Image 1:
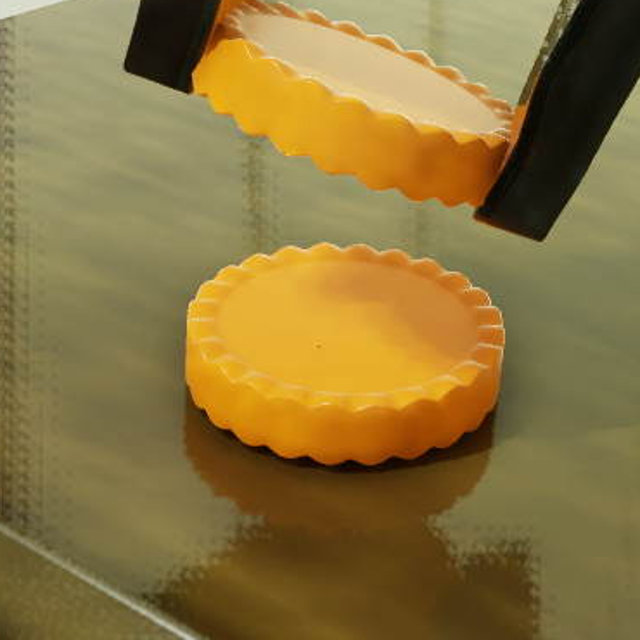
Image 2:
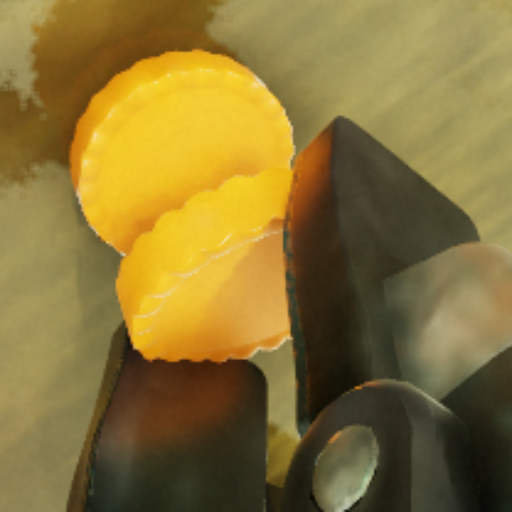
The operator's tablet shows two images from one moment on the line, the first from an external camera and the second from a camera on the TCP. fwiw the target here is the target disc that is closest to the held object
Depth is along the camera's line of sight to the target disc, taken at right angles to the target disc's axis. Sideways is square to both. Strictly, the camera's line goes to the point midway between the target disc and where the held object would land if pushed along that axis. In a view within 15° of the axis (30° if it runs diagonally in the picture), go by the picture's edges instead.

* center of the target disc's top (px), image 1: [348, 316]
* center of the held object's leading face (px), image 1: [346, 131]
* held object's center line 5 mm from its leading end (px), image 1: [366, 83]
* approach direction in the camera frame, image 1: [-0.10, 0.91, 0.40]
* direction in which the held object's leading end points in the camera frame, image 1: [-0.39, 0.89, 0.22]
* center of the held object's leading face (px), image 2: [245, 250]
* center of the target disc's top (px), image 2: [192, 173]
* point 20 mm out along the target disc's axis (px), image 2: [244, 257]
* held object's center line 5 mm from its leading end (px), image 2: [260, 285]
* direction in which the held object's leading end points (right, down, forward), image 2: [-0.35, -0.77, 0.53]
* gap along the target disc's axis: 20.6 mm
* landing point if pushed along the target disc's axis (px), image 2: [191, 164]
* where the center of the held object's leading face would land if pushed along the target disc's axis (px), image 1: [334, 319]

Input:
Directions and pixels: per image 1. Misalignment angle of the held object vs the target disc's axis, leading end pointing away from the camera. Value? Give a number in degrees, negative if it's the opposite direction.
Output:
-9

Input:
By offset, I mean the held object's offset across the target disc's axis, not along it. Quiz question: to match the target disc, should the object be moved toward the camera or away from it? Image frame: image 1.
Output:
Away from it

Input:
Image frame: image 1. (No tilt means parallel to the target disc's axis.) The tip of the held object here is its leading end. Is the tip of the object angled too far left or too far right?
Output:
Too far left

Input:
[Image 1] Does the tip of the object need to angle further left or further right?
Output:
Further right

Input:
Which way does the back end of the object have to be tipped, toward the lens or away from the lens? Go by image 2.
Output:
Toward the lens
